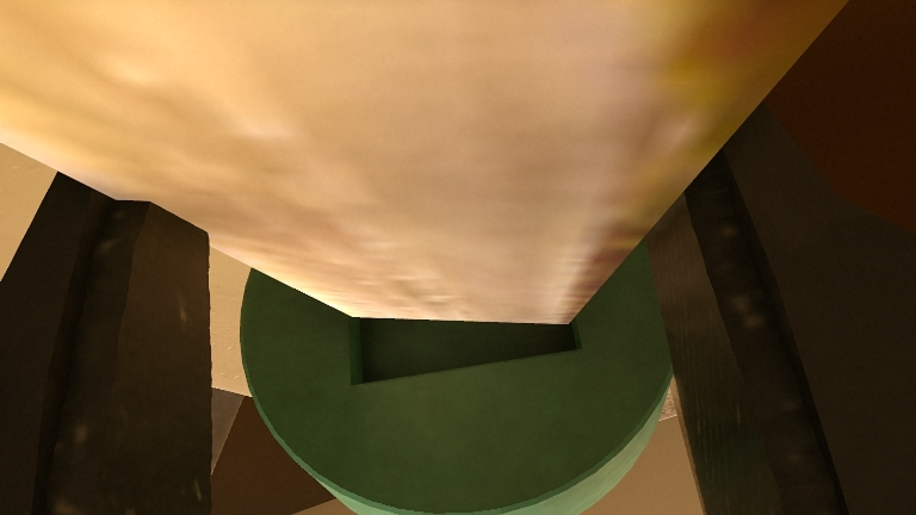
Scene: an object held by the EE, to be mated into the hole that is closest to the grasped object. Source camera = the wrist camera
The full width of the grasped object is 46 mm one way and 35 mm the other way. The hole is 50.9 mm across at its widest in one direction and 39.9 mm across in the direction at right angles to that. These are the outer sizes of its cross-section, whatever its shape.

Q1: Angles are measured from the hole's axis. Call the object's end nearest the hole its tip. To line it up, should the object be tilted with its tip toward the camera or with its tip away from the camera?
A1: Tilt it 21° with its tip toward the camera.
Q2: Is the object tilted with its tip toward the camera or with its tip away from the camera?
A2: It's tilted 21° with its tip away from the camera.
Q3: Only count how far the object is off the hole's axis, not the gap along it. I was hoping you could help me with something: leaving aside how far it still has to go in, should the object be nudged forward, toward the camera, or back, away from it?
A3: forward
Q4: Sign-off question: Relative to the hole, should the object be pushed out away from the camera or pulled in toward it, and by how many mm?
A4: In toward the camera, 3.2 mm
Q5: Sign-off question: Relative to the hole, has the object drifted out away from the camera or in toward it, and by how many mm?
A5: Out away from the camera, 3.2 mm
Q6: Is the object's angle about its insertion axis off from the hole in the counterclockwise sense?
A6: No.
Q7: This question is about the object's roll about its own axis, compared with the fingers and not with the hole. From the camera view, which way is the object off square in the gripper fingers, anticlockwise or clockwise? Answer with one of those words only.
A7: clockwise
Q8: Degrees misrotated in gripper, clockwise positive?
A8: +10°
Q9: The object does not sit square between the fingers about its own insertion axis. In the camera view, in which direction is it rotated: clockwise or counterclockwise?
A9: Clockwise
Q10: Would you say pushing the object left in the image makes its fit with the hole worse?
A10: No
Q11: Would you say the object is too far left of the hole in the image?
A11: No
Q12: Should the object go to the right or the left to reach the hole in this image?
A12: The left
